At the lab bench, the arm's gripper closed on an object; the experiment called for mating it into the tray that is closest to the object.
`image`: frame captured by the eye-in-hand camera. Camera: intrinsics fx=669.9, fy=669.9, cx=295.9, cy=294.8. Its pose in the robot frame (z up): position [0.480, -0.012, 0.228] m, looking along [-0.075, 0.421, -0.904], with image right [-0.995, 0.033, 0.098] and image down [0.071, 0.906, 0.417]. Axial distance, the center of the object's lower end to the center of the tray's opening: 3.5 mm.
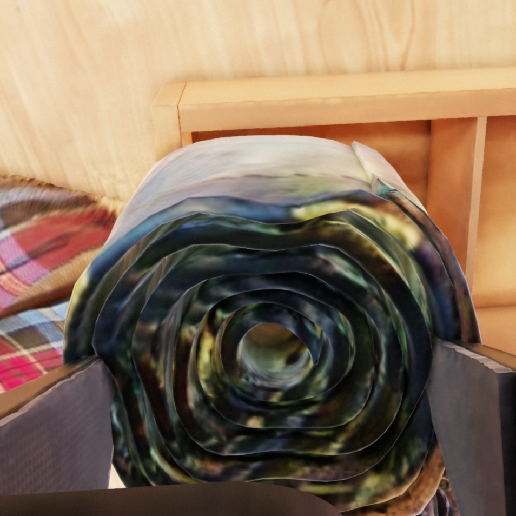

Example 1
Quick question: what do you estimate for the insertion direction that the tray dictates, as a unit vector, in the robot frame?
[0.00, 0.00, -1.00]
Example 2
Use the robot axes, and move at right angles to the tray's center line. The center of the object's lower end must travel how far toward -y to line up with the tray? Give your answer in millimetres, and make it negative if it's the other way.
-0.2
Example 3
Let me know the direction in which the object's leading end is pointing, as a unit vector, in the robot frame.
[-0.05, 0.00, -1.00]
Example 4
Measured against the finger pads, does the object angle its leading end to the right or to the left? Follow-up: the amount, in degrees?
1° right
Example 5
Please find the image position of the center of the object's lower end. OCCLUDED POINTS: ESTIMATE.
(273, 273)
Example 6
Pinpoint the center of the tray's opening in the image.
(333, 264)
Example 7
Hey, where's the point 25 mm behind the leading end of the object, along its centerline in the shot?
(275, 311)
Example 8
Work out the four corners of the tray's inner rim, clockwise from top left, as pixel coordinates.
(179, 130), (479, 115), (458, 373), (206, 394)
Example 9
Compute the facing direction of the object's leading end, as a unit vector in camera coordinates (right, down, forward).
[-0.04, -0.42, 0.91]
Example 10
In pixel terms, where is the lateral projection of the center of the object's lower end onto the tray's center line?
(335, 269)
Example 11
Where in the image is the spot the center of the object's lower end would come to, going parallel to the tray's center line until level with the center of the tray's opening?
(273, 268)
